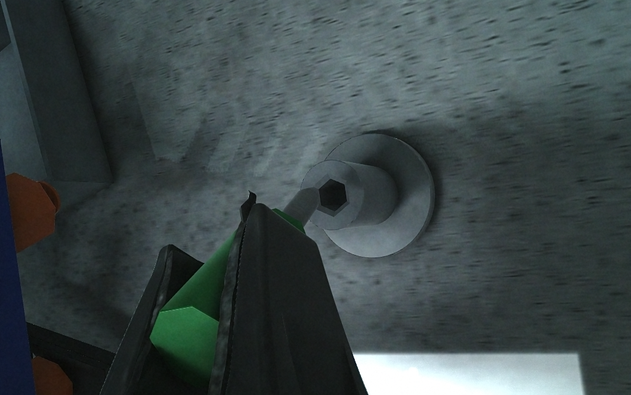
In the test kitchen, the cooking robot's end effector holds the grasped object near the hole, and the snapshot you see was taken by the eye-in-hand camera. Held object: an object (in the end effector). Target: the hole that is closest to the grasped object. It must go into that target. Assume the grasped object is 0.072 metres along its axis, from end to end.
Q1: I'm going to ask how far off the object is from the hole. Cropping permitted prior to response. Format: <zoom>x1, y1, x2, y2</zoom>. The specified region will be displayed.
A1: <zoom>240, 140, 360, 260</zoom>
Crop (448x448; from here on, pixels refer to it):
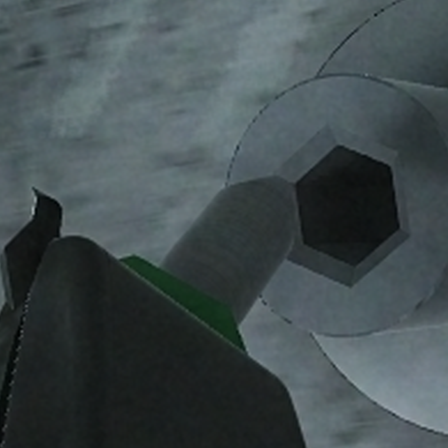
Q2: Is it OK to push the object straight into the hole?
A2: No. Swing the object's tail end 22° toward the top of the picture and 10° to the far side, pivoting on its leading end. Move the object 1 mm toward the bottom of the picture. Then guide it straight in.
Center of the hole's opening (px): [339, 205]
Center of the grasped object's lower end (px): [275, 192]
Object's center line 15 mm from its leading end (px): [217, 270]
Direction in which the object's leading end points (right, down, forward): [0.27, -0.37, 0.89]
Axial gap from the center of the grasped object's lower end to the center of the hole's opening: 12 mm
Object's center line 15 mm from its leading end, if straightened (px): [180, 189]
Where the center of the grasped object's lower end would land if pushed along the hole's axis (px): [342, 195]
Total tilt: 24°
